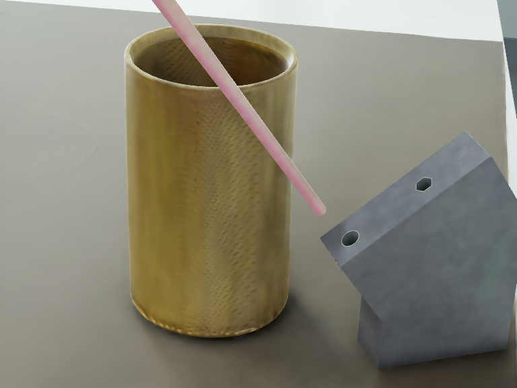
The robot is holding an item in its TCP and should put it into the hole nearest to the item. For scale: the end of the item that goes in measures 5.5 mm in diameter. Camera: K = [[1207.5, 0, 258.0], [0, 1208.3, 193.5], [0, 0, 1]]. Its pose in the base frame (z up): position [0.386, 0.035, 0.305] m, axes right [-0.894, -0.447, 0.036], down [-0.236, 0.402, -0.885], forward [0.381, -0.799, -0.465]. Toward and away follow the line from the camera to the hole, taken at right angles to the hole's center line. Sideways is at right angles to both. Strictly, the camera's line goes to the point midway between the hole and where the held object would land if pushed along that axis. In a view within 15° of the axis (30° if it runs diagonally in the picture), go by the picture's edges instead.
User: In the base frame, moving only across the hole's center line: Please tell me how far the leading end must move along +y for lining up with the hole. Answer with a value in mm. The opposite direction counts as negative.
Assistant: -2.5
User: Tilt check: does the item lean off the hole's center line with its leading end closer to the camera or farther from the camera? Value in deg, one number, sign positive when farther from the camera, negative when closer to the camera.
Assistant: -1
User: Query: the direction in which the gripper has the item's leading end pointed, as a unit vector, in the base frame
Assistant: [-0.37, -0.44, -0.82]
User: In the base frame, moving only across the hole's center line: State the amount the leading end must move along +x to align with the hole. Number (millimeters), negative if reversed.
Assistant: -0.9
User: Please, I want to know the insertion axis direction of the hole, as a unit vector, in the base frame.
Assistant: [-0.36, -0.46, -0.81]
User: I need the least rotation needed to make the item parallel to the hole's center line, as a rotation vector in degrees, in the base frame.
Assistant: [-1, 0, 0]
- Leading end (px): [321, 212]
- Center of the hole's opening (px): [350, 238]
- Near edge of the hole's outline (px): [354, 243]
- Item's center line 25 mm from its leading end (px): [294, 175]
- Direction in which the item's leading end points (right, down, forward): [0.50, 0.63, 0.59]
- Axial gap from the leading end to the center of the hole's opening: 22.9 mm
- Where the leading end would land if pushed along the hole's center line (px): [345, 243]
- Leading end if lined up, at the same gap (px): [326, 206]
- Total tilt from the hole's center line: 1°
